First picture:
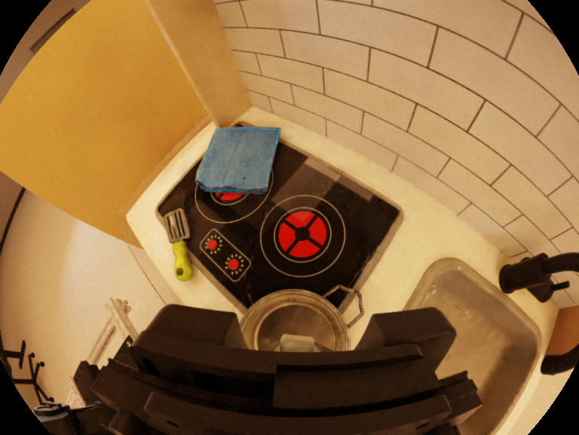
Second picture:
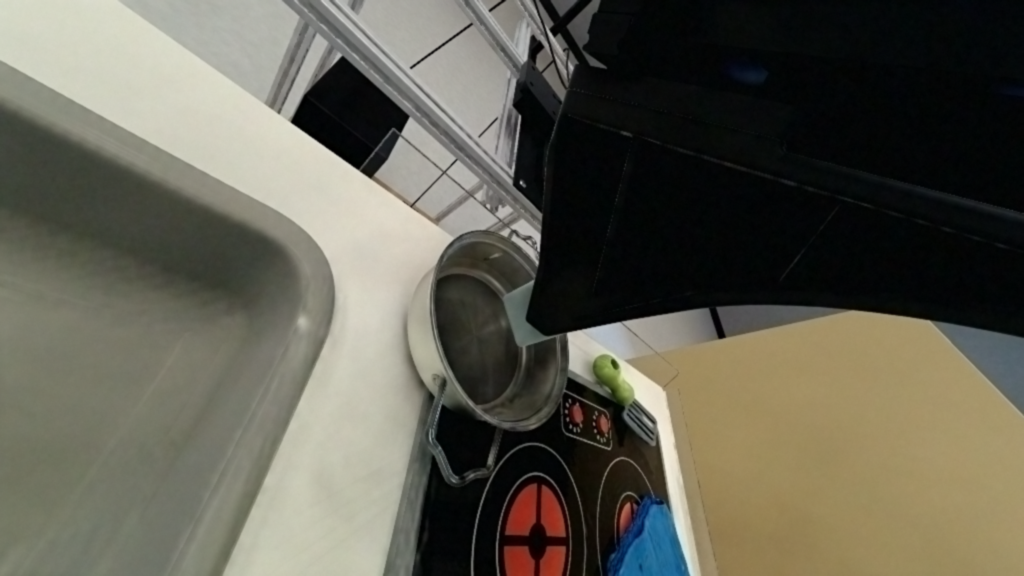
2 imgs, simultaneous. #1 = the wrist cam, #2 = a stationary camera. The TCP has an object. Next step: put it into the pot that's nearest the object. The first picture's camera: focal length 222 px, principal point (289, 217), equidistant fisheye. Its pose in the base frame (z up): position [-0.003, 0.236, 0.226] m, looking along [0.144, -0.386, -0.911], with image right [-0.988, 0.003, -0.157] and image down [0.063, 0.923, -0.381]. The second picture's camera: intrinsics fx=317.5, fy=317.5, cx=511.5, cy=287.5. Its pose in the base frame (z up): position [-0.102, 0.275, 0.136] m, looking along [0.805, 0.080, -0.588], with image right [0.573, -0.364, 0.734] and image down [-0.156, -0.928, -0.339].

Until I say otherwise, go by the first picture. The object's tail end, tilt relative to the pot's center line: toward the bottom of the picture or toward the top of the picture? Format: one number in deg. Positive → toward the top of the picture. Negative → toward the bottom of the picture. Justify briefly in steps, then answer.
Leading end at (296, 349)
10 mm back along its center line: (296, 352)
If it were straight, that would be at (294, 352)
The difference has a component of 0.4 px toward the bottom of the picture
At about 1.26 px/mm, that's 0.4 / 1.26 = 0.3 mm
Its tail end leans asin(0.3 / 10) = 2° that way, so its leading end points toward the top of the picture
So: -2

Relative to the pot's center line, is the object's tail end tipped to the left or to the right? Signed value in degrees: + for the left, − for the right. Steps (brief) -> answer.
Leading end at (296, 349)
10 mm back along its center line: (296, 352)
If it were straight, that would be at (294, 352)
The difference has a component of 1.6 px to the right
At about 1.35 px/mm, that's 1.6 / 1.35 = 1.2 mm
Its tail end leans asin(1.2 / 10) = 7° that way, so its leading end points to the left
So: -7
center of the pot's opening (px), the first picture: (290, 346)
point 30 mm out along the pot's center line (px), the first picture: (284, 354)
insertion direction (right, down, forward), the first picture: [0.16, 0.38, 0.91]
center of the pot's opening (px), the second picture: (513, 321)
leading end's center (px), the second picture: (525, 318)
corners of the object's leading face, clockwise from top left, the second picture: (499, 296), (533, 291), (549, 338), (516, 349)
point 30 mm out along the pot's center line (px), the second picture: (562, 303)
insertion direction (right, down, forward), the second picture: [-0.73, 0.34, 0.59]
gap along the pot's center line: 12.6 mm
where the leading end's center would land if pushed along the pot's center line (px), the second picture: (506, 325)
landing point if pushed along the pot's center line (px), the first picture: (298, 346)

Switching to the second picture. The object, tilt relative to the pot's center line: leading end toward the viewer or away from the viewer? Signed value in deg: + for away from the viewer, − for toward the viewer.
7

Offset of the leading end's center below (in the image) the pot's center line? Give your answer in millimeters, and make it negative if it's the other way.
0.4
